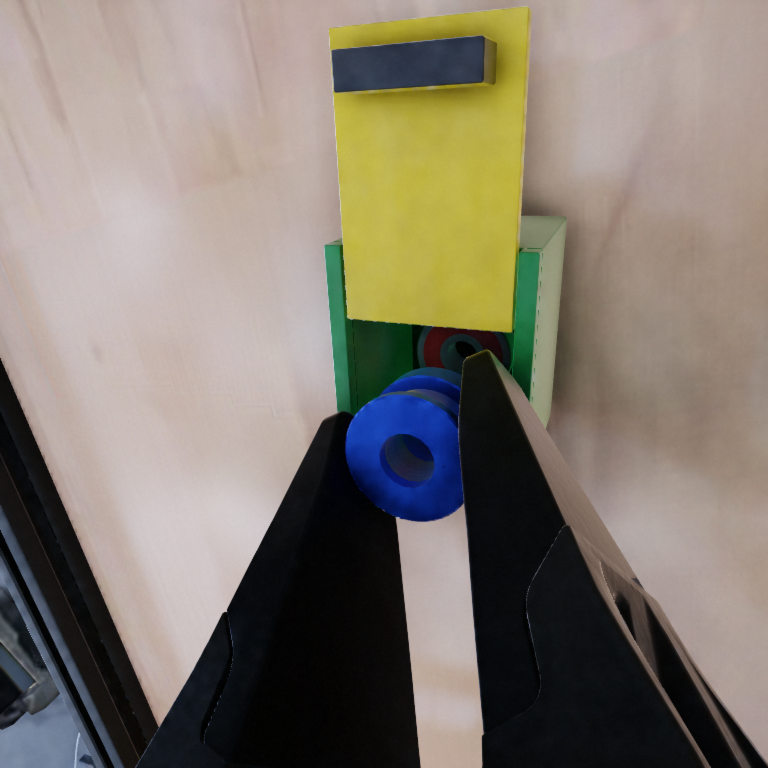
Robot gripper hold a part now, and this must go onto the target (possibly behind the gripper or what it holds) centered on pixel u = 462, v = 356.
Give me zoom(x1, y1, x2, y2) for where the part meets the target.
zoom(340, 300, 600, 560)
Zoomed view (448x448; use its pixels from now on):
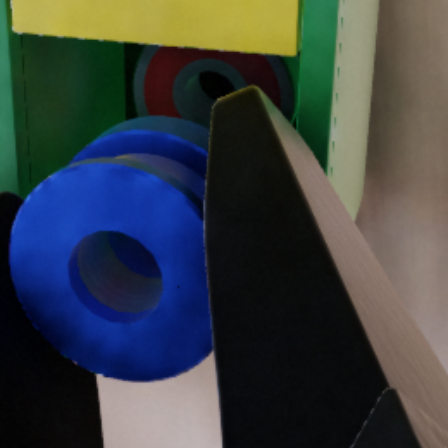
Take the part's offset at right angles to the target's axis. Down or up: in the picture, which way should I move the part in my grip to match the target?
up
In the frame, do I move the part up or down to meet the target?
up
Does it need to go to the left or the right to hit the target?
left
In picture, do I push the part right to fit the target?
No
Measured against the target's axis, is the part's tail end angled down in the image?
no
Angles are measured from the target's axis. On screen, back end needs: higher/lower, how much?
Lower, 4.6°
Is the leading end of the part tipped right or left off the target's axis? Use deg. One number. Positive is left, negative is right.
-1.4
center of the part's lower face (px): (167, 215)
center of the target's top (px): (210, 96)
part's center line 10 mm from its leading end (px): (131, 258)
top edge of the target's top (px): (215, 15)
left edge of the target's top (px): (130, 85)
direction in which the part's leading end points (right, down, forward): [0.39, -0.31, 0.87]
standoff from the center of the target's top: 23 mm
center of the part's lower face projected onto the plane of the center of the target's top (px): (226, 126)
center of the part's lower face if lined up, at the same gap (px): (147, 180)
